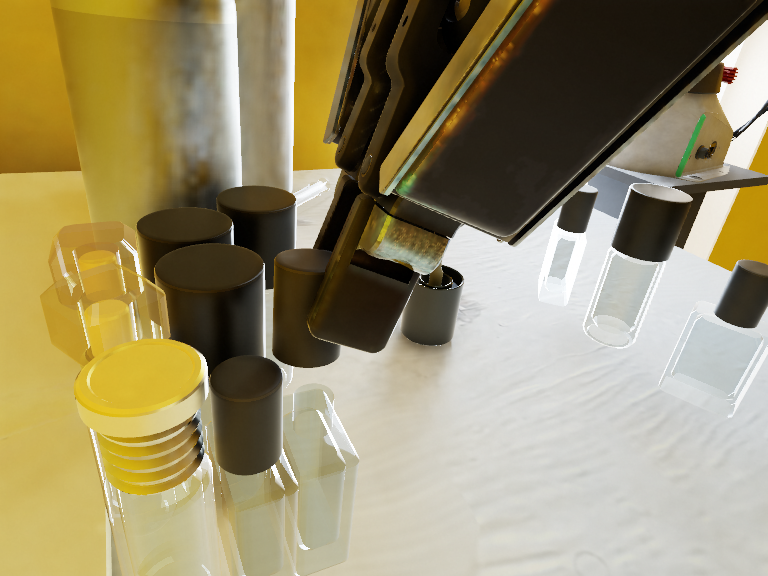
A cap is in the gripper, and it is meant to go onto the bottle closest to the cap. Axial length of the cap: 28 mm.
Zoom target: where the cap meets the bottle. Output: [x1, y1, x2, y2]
[190, 220, 460, 490]
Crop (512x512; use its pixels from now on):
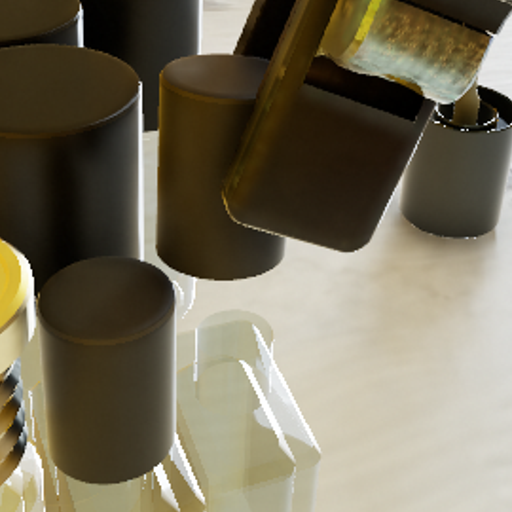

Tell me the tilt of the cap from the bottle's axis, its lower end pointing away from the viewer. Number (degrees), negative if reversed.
-7

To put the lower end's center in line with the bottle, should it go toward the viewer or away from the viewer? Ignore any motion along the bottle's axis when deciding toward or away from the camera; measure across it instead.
Away

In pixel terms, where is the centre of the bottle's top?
(234, 334)

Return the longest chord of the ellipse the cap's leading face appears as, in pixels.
129

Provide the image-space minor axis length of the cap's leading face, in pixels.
64

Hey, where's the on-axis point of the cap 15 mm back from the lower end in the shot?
(226, 155)

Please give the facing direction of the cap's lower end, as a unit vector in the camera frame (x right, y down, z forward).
[-0.10, 0.92, 0.38]

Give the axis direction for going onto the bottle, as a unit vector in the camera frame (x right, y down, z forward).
[-0.10, 0.87, 0.48]

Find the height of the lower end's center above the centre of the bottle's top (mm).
18.5

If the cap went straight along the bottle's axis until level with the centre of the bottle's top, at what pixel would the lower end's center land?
(218, 341)

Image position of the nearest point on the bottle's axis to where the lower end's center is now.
(238, 240)

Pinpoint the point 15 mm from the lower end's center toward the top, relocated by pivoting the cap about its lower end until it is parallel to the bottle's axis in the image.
(224, 161)
